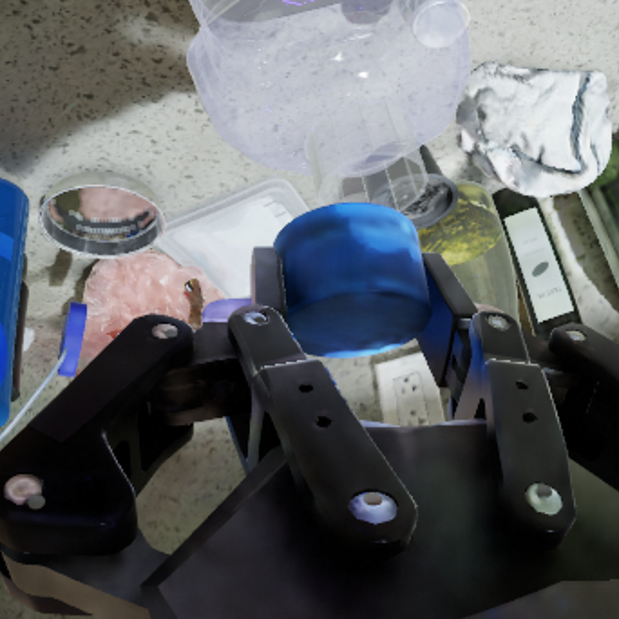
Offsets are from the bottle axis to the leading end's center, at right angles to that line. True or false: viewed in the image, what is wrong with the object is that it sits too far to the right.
False

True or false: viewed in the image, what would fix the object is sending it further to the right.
True

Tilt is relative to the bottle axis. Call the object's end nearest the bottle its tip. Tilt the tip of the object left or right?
Left

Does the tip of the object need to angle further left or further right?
Further left

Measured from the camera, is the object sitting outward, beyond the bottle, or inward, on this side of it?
Inward

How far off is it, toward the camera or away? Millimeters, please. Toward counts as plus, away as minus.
+8 mm

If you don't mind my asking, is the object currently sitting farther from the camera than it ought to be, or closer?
closer
